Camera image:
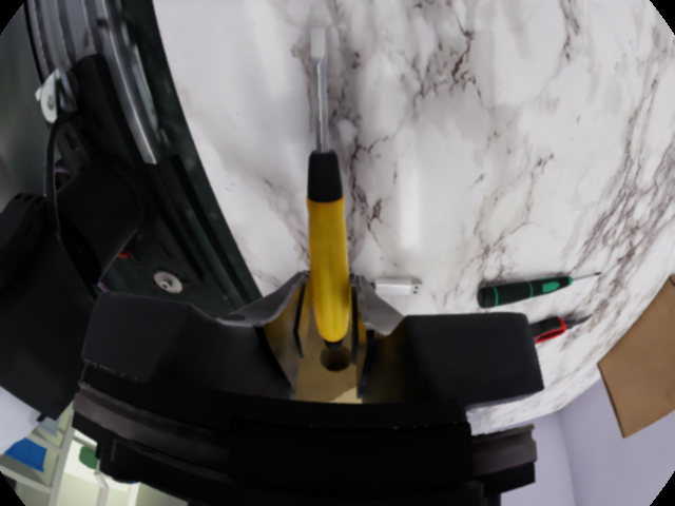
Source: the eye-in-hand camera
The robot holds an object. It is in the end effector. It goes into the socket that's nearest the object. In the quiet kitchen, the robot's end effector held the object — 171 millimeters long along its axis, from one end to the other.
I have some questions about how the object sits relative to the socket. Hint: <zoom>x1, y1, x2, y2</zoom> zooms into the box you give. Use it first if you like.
<zoom>260, 260, 430, 430</zoom>
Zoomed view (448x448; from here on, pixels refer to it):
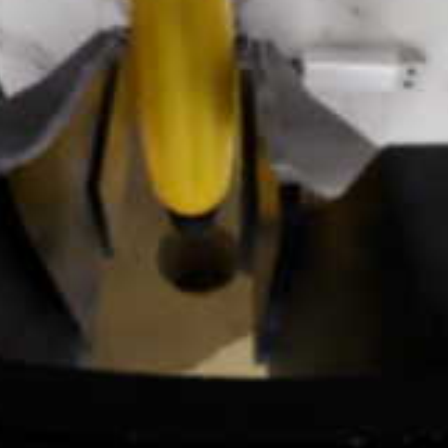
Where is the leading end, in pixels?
(193, 223)
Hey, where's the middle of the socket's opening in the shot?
(198, 255)
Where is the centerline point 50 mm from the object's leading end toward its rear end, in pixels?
(184, 76)
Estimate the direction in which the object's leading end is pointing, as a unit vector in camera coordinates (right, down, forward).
[0.03, 0.82, 0.57]
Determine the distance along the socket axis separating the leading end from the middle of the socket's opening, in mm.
17 mm
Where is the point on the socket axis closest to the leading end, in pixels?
(194, 224)
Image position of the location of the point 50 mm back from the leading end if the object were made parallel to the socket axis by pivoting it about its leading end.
(176, 96)
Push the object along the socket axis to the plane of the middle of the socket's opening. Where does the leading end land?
(197, 254)
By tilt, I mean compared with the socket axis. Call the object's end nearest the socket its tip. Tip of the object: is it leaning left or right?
Left.
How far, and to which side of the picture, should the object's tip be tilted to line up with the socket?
2.4° to the right
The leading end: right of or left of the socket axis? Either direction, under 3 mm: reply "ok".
ok
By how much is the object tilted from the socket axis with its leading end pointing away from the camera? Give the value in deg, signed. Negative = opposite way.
-5.8
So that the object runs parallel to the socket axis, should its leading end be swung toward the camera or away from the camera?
away
